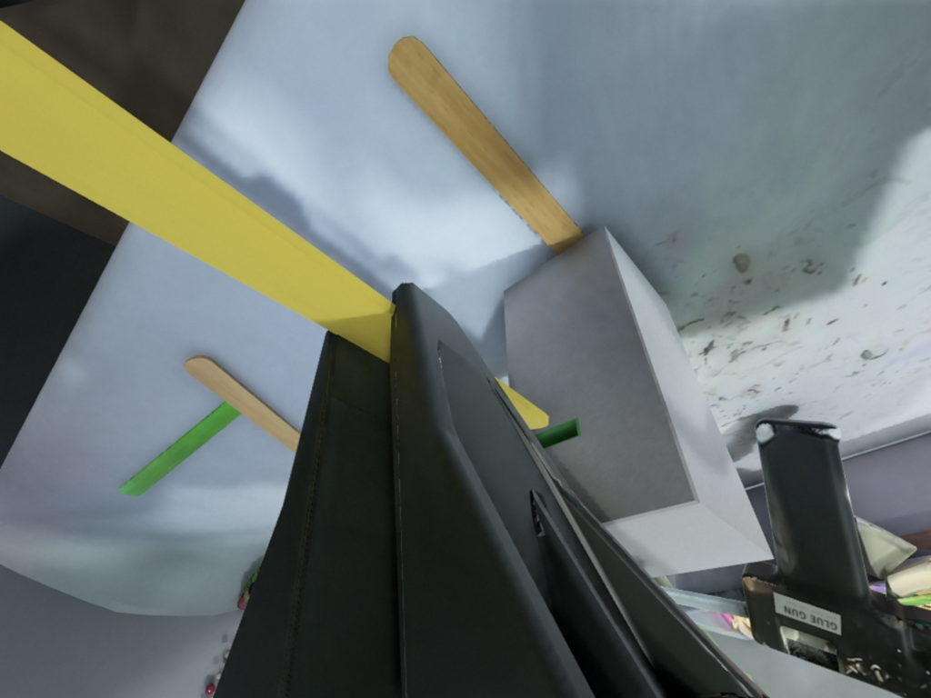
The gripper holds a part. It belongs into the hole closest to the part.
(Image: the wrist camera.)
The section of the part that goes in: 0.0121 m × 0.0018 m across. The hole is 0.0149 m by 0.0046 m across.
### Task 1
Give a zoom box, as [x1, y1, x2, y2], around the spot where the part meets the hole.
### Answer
[490, 390, 590, 490]
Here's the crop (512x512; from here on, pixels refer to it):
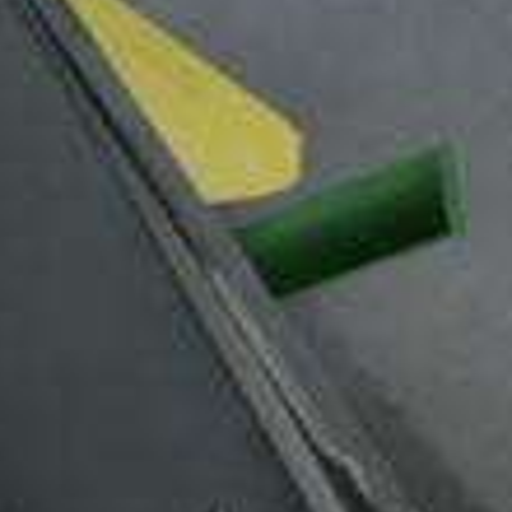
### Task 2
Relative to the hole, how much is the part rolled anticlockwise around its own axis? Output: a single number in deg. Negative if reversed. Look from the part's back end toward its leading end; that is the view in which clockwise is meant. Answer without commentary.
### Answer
-12
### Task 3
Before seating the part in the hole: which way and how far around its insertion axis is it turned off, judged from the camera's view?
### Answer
clockwise 12°
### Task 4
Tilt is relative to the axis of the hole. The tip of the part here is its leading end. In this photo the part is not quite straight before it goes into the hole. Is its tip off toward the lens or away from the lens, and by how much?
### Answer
Away from the lens, 12°
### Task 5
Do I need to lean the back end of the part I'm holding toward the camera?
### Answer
No.
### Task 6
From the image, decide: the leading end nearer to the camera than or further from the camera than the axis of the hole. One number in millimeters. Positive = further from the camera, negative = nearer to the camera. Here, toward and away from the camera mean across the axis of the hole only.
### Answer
+0.1
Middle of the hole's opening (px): [315, 241]
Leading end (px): [223, 182]
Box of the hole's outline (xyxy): [191, 150, 451, 329]
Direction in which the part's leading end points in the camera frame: [0.58, 0.42, 0.70]
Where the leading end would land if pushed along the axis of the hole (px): [313, 240]
